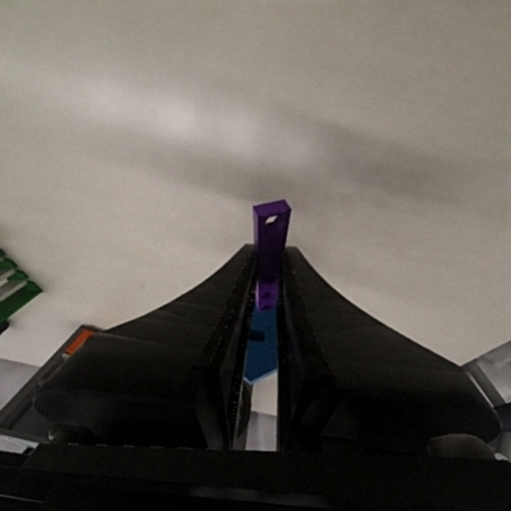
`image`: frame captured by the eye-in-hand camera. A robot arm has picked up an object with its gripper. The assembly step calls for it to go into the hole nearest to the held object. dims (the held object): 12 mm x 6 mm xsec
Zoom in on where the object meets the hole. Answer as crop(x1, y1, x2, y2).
crop(210, 260, 310, 360)
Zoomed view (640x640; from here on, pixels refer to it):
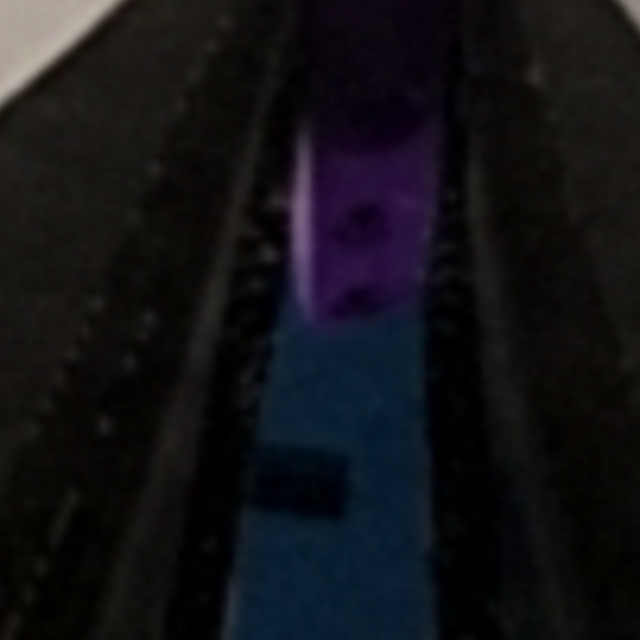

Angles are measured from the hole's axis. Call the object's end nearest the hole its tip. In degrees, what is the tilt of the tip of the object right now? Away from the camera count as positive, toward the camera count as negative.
+2°

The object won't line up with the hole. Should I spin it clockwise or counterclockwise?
Spin it 24° clockwise.

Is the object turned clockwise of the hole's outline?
No.

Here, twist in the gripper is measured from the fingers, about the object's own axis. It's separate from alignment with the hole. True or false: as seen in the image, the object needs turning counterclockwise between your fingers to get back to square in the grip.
False

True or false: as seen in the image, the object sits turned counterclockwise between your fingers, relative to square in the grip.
True

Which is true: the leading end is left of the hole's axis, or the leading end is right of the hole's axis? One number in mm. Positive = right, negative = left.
8.5

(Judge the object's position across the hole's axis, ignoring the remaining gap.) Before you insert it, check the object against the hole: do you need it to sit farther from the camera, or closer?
Closer

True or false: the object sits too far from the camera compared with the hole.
True

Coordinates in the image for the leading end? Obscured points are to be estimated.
[356, 294]

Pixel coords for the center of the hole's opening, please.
[290, 479]

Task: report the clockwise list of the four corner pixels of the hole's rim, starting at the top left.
[238, 439], [349, 452], [343, 521], [229, 507]

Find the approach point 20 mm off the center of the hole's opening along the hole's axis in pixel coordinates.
[284, 425]

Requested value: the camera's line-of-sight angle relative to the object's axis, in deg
22 degrees

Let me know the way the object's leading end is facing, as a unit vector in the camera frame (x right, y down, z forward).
[0.02, 0.60, 0.80]

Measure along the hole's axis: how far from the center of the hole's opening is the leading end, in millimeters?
Can't tell exactly at this size: about 31 to 49 mm. A closer look would settle it.

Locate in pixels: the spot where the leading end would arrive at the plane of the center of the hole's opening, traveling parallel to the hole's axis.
[354, 405]

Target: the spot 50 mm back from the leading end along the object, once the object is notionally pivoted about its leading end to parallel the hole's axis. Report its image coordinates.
[361, 17]

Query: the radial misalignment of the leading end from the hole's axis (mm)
12.3 mm
